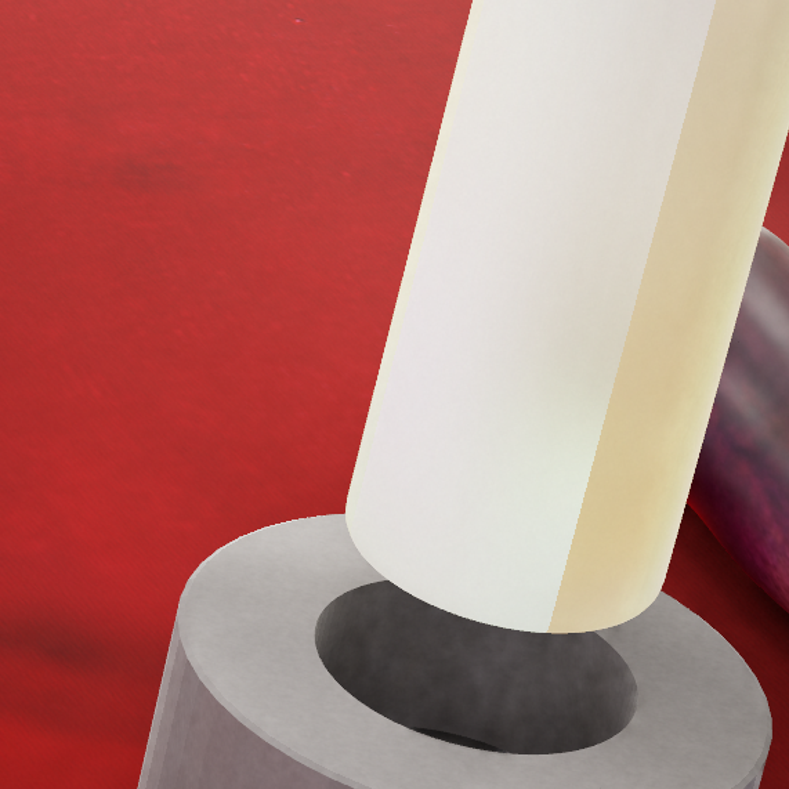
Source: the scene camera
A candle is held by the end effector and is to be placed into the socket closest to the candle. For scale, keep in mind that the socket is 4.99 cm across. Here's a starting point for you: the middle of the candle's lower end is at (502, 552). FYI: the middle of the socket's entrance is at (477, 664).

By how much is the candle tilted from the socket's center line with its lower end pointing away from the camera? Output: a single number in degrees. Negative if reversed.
-0.6
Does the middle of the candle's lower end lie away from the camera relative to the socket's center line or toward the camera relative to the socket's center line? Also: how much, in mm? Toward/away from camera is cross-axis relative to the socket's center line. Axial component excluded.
3.1 mm away
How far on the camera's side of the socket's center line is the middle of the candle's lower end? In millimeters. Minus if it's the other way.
-3.1
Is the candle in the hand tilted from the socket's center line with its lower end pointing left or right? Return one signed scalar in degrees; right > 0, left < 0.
-0.6
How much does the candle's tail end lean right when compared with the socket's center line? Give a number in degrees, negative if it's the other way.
0.6
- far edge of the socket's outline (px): (496, 587)
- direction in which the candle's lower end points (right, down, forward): [-0.23, 0.87, 0.44]
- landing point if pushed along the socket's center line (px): (477, 654)
